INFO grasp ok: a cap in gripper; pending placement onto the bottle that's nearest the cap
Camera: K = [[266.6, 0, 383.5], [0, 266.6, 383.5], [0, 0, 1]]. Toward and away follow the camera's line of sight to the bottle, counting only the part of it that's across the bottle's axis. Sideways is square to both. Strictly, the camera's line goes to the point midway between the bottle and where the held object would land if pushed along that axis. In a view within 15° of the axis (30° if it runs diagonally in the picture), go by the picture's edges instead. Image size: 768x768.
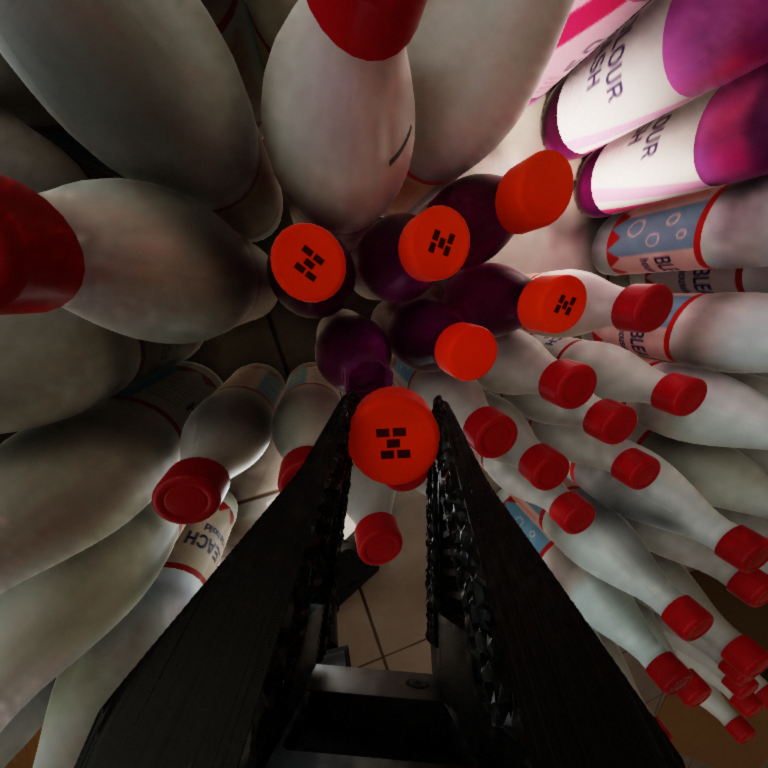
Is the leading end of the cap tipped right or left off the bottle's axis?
right
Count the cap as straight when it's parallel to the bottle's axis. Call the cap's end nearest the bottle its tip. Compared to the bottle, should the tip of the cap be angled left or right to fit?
Left.
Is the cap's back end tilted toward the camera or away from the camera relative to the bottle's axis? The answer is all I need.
toward
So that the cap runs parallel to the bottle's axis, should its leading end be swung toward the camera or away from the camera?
toward
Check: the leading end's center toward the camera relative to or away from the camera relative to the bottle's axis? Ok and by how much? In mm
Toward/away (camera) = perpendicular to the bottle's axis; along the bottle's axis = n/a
away, 5.2 mm
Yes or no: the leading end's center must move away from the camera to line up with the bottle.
no
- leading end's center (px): (392, 427)
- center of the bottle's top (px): (369, 382)
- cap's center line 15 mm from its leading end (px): (393, 442)
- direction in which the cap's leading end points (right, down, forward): [0.02, -0.15, 0.99]
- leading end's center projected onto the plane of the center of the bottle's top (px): (373, 391)
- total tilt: 17°
